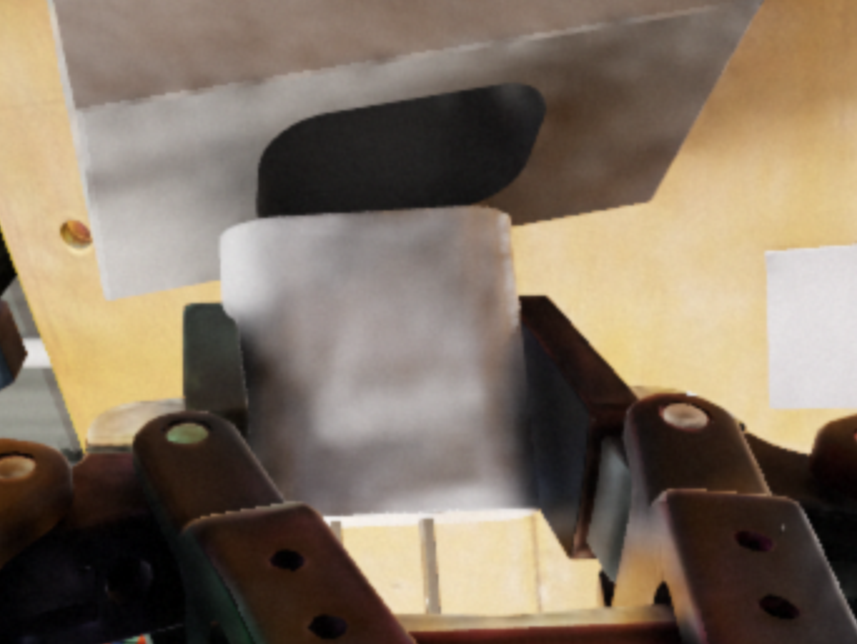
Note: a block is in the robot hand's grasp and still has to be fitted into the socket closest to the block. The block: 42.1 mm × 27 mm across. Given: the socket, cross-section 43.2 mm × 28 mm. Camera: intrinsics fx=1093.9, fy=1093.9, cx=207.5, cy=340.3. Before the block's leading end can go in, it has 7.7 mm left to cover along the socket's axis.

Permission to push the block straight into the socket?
Not yet. Tilt the block's rear end 15° right and 14° towards the camera, pivoting on its leading end. Roll it 6° clockwise, as seen from its rear end. Move the block 9.0 mm right and 4.2 mm towards the camera. Then guide it straight in.
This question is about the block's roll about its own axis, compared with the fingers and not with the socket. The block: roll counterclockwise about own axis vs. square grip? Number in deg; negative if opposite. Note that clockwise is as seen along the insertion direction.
6
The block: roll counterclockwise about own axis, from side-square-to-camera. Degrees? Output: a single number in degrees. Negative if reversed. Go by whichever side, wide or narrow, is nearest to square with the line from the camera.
-4
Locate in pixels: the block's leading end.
(361, 241)
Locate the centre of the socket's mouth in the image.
(398, 164)
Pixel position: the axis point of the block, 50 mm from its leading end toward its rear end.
(384, 582)
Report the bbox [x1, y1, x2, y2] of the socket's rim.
[256, 83, 546, 235]
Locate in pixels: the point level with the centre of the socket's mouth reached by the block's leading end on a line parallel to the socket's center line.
(347, 201)
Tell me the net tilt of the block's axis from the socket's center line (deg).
20°
